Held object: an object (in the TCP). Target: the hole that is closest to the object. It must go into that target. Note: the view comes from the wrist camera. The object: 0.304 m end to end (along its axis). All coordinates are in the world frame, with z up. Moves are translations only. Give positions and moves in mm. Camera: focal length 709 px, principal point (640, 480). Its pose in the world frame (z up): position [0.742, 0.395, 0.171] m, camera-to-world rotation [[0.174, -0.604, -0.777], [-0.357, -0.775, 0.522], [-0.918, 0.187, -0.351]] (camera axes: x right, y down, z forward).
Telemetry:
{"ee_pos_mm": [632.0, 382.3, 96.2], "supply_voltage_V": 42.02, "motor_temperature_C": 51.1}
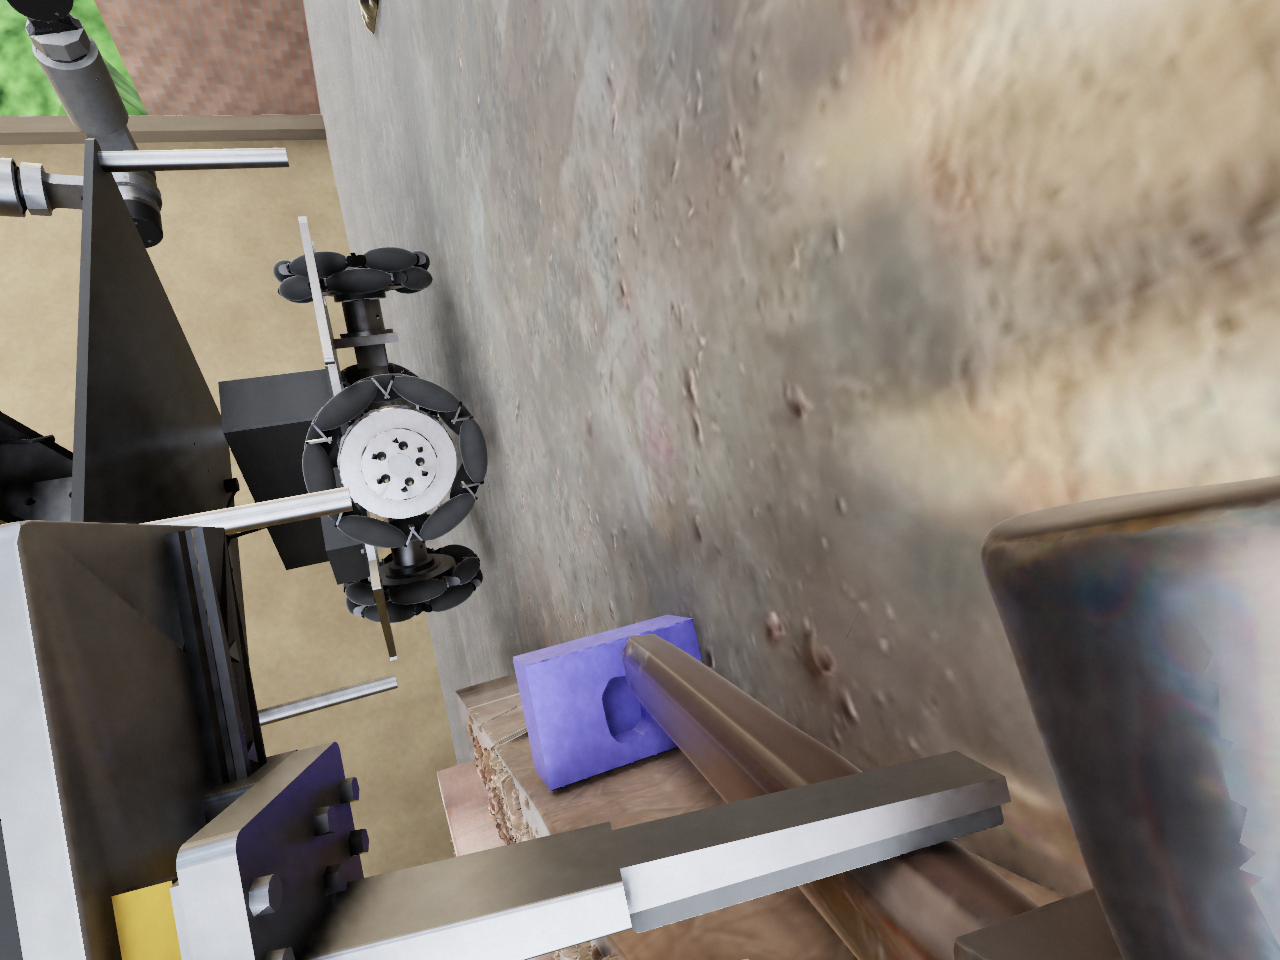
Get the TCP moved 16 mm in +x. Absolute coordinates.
[648.0, 382.3, 96.2]
